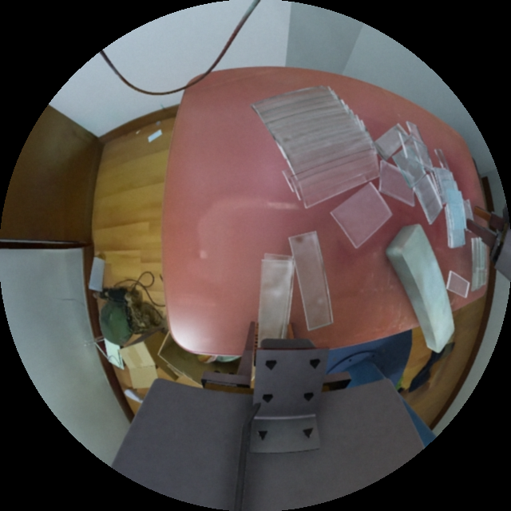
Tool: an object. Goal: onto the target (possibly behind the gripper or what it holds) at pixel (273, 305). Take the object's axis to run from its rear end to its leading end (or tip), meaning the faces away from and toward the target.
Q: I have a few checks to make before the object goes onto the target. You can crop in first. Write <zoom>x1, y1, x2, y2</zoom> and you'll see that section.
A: <zoom>180, 230, 360, 410</zoom>
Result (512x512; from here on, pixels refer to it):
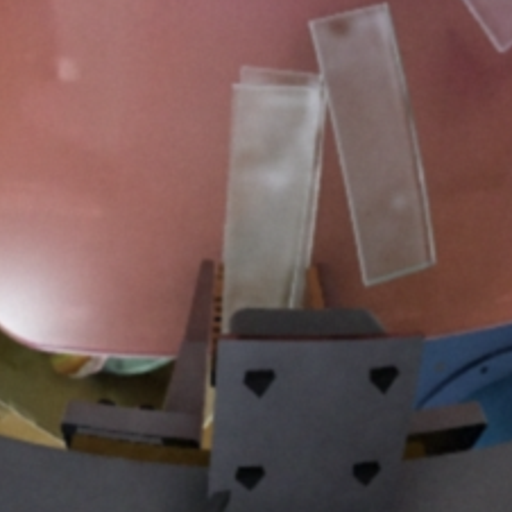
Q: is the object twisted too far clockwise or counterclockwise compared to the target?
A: counterclockwise
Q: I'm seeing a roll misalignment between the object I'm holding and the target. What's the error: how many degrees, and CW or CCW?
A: 3° CCW
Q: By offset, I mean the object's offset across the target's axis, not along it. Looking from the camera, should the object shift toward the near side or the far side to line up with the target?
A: Near side
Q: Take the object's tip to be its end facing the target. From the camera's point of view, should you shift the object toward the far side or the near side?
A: The near side
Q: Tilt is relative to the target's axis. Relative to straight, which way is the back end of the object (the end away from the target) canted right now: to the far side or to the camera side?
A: Far side
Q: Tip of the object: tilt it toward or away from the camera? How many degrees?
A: Away, 7°
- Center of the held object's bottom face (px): x=267, y=236
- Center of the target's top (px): x=266, y=214
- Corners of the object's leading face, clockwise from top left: x=233, y=82, x=325, y=87, x=293, y=352, x=218, y=351
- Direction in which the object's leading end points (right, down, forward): [0.03, -0.14, 0.99]
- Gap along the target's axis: 8 mm
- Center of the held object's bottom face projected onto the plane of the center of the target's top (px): x=266, y=227
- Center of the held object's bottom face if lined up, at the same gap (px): x=268, y=222
